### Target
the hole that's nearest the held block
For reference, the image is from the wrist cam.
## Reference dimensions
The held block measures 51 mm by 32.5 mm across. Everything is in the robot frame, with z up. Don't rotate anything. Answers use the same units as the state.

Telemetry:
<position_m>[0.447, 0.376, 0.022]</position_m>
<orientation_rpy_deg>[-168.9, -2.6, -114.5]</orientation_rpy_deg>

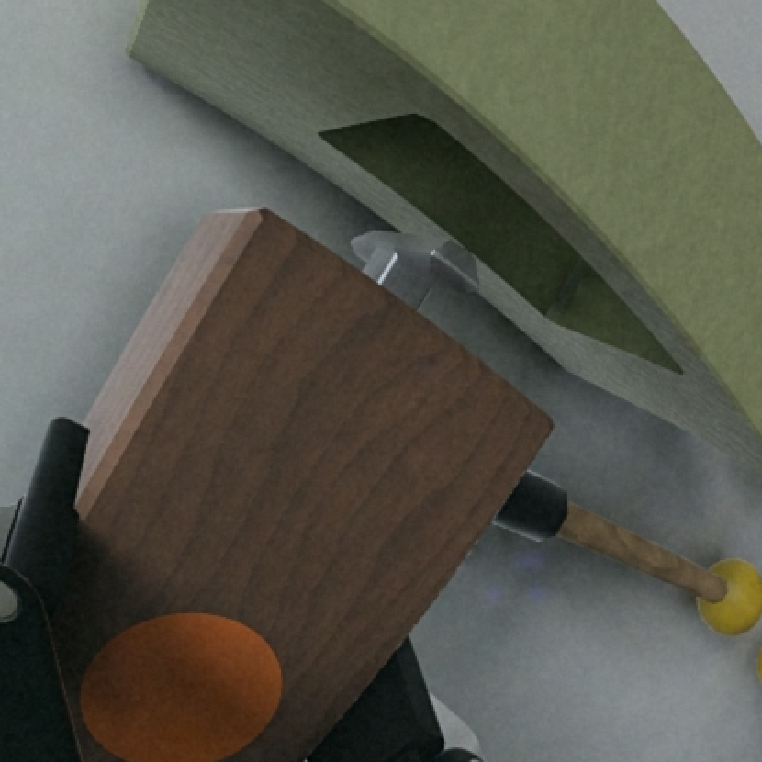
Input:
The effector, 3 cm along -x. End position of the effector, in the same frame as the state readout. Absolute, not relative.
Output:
[0.417, 0.376, 0.022]
